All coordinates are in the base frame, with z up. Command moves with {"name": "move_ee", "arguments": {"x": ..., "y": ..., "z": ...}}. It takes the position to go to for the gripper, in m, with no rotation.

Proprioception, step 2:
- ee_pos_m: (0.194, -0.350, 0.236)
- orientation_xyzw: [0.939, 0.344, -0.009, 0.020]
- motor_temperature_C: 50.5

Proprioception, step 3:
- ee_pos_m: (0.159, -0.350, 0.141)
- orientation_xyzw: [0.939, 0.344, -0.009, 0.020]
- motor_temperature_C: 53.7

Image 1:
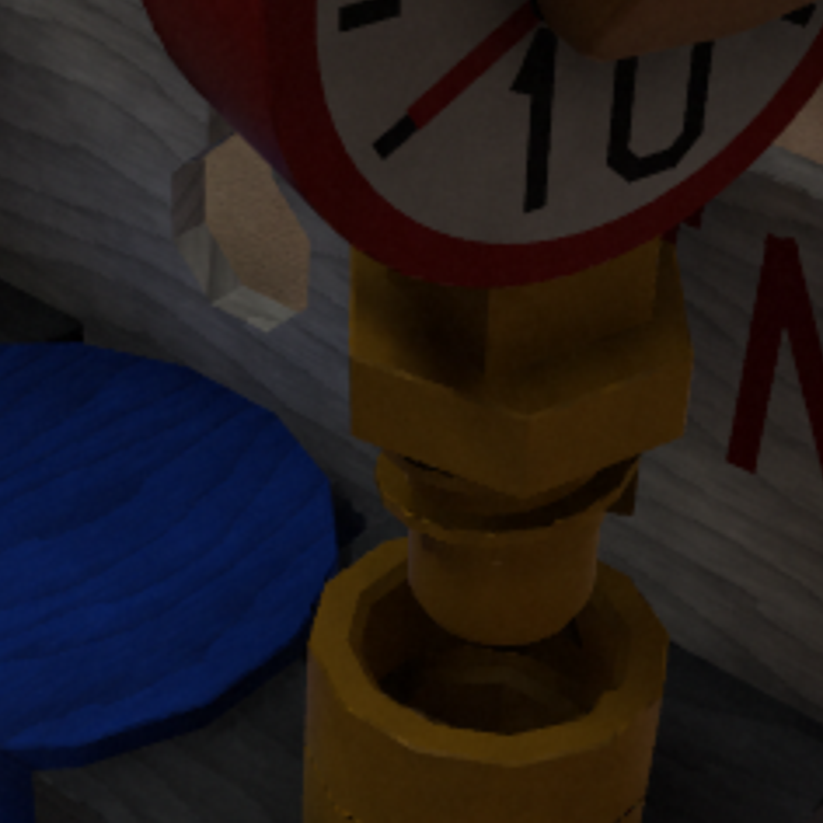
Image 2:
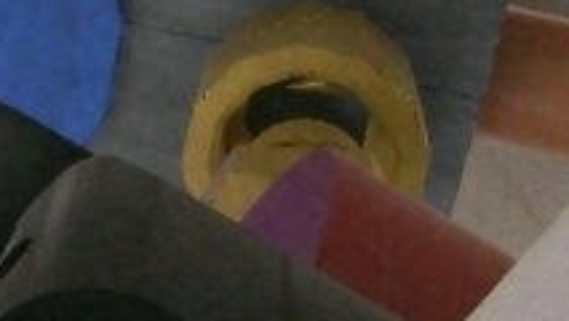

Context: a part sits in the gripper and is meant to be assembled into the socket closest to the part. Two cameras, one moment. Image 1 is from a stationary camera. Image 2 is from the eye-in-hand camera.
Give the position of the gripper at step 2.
(0.194, -0.350, 0.236)
